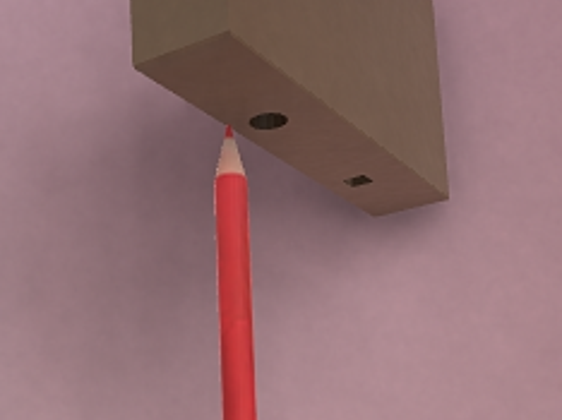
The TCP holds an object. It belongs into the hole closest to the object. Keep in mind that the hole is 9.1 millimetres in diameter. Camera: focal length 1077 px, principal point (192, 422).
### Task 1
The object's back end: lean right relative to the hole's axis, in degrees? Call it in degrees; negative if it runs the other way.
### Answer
-0.8
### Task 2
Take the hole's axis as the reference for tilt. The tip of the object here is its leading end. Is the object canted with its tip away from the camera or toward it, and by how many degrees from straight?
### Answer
Tip away from the camera, 2.3°
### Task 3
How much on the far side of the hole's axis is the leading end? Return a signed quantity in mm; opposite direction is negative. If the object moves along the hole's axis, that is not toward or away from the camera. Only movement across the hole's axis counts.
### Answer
-4
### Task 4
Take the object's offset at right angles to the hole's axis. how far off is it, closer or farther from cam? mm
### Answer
closer, 4 mm
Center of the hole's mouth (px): (268, 121)
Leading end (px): (228, 125)
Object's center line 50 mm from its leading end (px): (236, 336)
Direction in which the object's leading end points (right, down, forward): [-0.03, -0.98, 0.19]
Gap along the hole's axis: 2 mm
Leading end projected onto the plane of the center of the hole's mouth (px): (228, 117)
